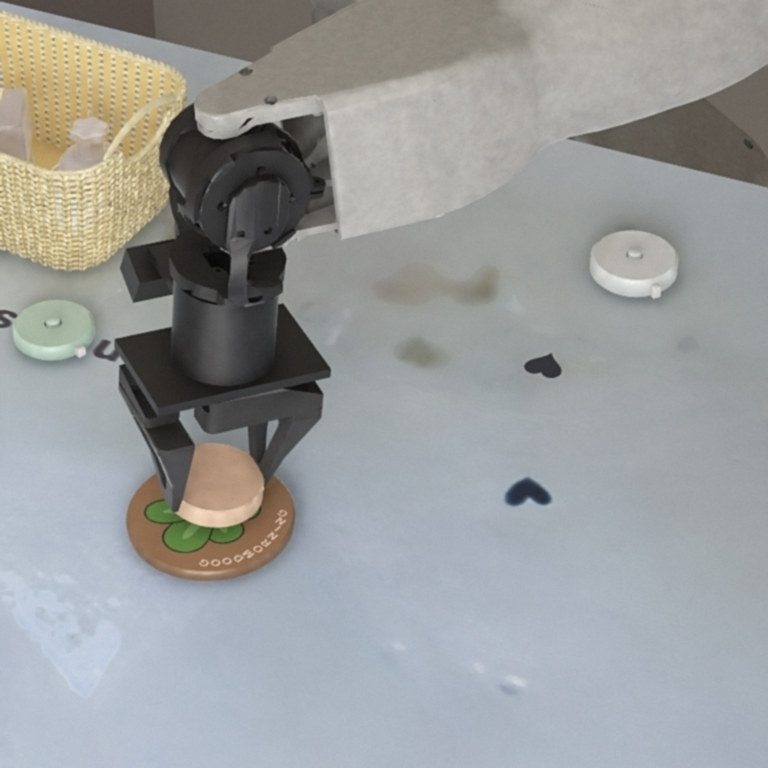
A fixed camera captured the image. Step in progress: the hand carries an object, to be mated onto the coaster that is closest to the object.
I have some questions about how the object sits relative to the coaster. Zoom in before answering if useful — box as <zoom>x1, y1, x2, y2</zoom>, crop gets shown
<zoom>50, 360, 410, 720</zoom>
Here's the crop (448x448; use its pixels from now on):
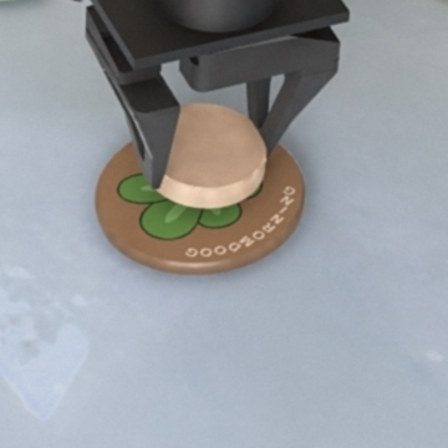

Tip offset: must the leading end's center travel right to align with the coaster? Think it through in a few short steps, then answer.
Leading end at (203, 166), coaster at (200, 189)
Gap along the axis ≈ 5.8 mm
Pushed straight on, it lands at (204, 175)
Its miss has a component of 4.9 px right
Scale that way ≈ 2.16 px/mm
Offset = 4.9 / 2.16 = 2.3 mm
Answer: No

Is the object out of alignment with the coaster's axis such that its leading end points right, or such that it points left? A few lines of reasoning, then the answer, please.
Leading end at (203, 166)
10 mm back along its center line: (204, 151)
If it were straight, that would be at (202, 150)
The difference has a component of 2.4 px right
At about 2.17 px/mm, that's 2.4 / 2.17 = 1.1 mm
Its top leans asin(1.1 / 10) = 6° that way, so its leading end points left
Answer: Left

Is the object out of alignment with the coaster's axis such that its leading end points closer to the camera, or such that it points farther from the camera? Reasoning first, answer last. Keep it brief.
If it were straight, the object would be seen about 47° from end-on
It's seen about 45° from end-on
Its top leans 47 - 45 = 2° closer to the camera, so its leading end points farther from the camera
Answer: Farther

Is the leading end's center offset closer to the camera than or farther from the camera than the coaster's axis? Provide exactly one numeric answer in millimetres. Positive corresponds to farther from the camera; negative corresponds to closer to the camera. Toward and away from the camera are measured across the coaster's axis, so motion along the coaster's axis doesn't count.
9.6

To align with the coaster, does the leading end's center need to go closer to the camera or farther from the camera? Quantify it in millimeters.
9.6 mm closer
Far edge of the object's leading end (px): (201, 123)
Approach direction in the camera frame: [0.00, 0.76, 0.65]
